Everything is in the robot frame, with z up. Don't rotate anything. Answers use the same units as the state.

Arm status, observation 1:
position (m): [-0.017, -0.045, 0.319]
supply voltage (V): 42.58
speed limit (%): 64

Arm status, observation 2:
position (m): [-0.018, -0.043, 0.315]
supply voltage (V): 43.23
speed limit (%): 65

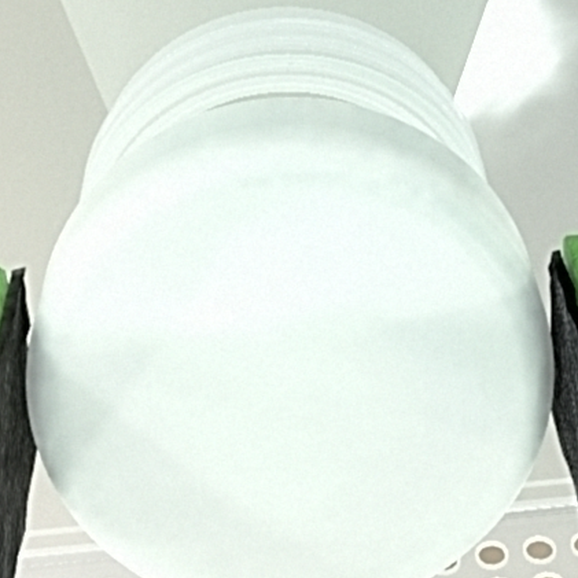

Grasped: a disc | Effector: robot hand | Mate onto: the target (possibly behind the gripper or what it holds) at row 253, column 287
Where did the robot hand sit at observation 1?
[-0.017, -0.045, 0.319]
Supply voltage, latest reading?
43.23 V
